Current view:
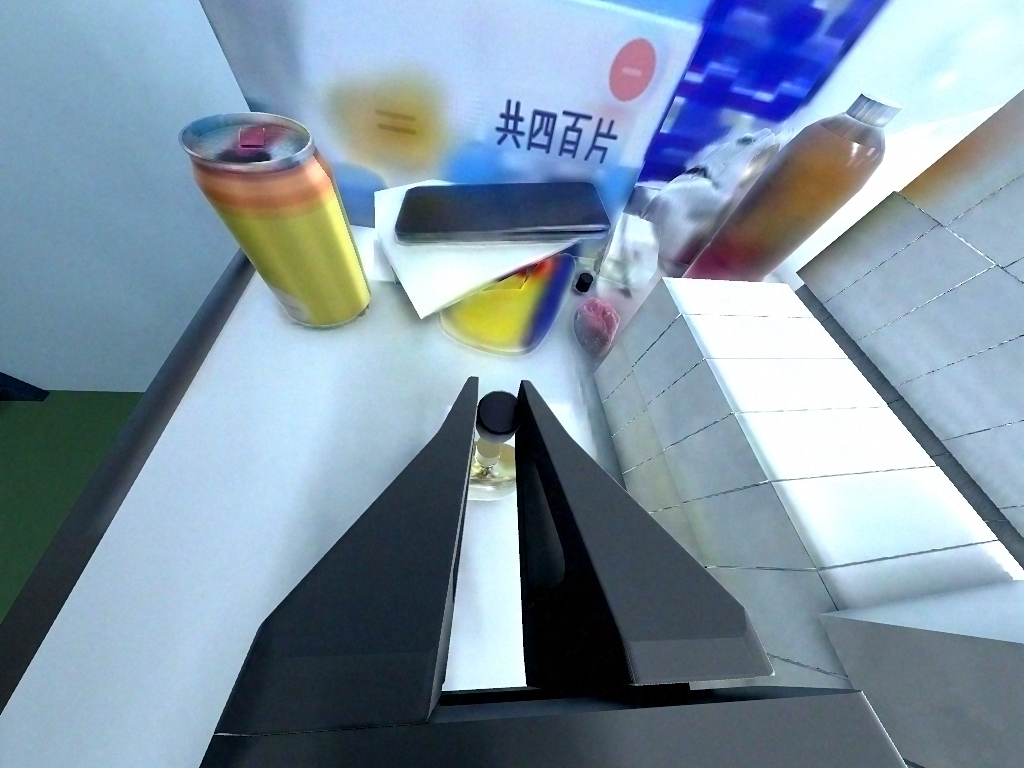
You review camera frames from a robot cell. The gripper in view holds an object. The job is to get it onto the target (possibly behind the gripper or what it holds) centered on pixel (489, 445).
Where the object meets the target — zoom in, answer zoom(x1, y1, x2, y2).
zoom(410, 350, 540, 480)
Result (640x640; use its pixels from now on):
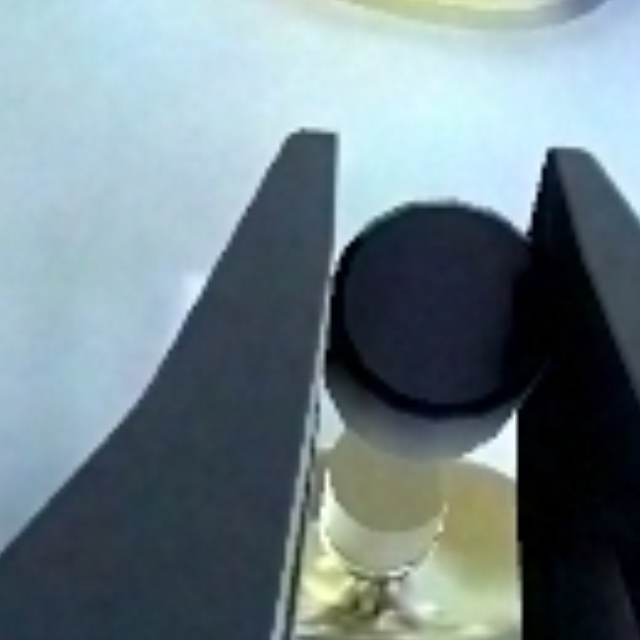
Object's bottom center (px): (425, 359)
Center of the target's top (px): (392, 470)
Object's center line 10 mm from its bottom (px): (440, 320)
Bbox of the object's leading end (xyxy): [320, 259, 529, 464]
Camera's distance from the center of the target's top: 13.4 cm
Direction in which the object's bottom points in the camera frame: [-0.14, 0.38, 0.91]
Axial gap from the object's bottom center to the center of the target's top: 29 mm
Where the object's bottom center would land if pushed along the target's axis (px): (392, 490)
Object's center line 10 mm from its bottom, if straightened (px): (440, 298)
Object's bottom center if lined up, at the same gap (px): (425, 335)
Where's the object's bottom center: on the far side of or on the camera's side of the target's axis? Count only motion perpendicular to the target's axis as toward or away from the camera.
Camera's side
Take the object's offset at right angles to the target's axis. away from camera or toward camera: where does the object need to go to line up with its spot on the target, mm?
away from camera, 2 mm
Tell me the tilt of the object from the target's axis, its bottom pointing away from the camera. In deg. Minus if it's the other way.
+8
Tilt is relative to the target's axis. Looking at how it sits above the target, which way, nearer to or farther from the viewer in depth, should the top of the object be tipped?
Away from the viewer
